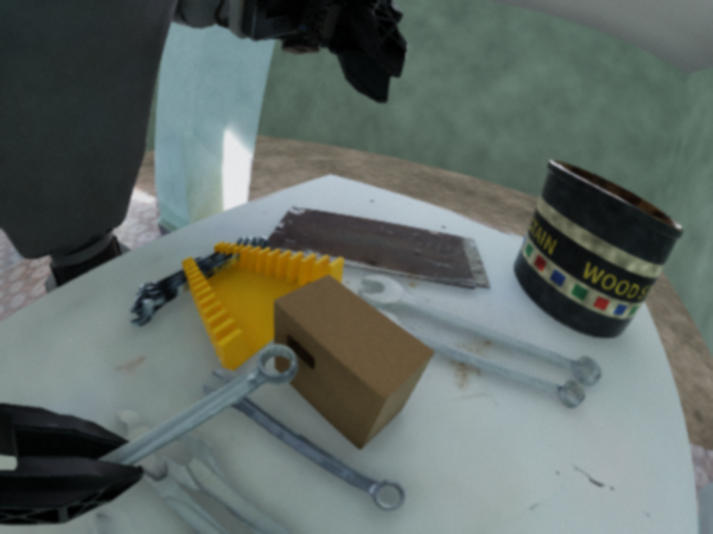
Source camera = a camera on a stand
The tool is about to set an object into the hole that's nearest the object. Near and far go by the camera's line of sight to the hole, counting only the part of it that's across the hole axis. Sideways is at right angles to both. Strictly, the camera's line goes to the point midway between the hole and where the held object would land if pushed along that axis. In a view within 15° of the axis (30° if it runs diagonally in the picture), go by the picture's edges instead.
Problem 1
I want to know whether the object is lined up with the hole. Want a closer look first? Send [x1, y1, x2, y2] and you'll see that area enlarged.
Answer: [170, 290, 330, 450]
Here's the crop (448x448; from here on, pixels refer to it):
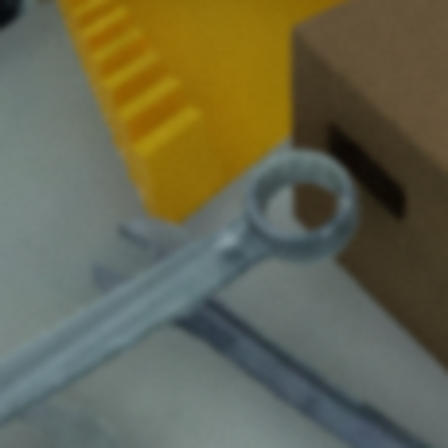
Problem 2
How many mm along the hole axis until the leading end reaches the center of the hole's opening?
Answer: 3.1 mm
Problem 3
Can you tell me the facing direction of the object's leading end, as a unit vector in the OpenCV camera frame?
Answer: [0.72, -0.41, 0.56]
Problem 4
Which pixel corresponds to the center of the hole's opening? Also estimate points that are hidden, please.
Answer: (365, 170)
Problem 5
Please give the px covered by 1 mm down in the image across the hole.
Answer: 6.2
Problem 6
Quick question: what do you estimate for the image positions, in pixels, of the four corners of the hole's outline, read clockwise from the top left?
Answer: (328, 116), (407, 191), (402, 224), (327, 151)
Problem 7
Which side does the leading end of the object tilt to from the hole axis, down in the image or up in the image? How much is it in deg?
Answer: Up, 1°
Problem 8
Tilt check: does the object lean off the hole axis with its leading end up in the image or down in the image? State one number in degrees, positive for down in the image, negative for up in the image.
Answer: -1
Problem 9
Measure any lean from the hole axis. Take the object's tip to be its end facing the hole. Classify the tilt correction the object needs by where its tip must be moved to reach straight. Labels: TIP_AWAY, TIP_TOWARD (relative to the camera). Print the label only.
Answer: TIP_AWAY
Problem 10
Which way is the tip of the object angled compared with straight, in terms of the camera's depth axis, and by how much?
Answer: Toward the camera, 8°
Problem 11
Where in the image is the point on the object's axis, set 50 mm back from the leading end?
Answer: (78, 344)
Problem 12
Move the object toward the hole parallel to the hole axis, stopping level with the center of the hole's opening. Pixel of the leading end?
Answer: (362, 168)
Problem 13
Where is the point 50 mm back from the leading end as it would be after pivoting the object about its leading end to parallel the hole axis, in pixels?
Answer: (73, 337)
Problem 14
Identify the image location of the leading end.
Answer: (347, 177)
